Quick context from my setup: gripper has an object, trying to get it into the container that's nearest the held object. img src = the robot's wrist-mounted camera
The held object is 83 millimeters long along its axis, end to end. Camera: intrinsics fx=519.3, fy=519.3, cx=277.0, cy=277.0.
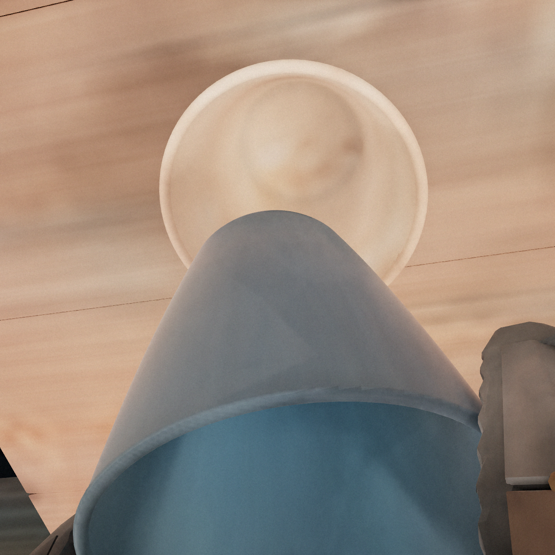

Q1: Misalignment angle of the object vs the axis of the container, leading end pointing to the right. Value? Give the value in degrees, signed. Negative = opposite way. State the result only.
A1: -11

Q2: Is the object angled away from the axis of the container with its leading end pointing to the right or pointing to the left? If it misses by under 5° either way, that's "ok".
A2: left

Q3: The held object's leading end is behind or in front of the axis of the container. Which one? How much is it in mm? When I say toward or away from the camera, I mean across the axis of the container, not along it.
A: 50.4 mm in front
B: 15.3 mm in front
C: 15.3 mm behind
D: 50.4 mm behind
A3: C

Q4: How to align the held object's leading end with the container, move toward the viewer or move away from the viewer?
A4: toward

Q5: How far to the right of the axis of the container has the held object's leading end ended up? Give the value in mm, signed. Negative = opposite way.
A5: -1.9

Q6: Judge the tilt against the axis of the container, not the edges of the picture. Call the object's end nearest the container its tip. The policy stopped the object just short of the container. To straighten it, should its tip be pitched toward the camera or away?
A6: Its tip should be pitched away from the camera.

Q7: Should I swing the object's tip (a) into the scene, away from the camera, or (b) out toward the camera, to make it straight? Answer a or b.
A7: a

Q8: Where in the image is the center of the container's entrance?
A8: (290,207)

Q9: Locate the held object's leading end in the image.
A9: (272,276)

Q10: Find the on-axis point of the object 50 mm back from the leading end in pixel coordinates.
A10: (289,403)

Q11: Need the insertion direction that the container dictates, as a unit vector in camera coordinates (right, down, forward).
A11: [0.08, -0.46, 0.88]

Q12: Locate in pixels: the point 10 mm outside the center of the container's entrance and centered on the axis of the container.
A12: (288,219)

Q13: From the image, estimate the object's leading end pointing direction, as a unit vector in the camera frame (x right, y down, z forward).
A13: [-0.09, -0.59, 0.80]

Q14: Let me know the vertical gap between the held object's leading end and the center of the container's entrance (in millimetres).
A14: 21.0 mm

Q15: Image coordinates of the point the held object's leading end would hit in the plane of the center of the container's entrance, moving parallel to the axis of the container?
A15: (277,248)

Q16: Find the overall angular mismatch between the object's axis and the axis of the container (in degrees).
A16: 13°
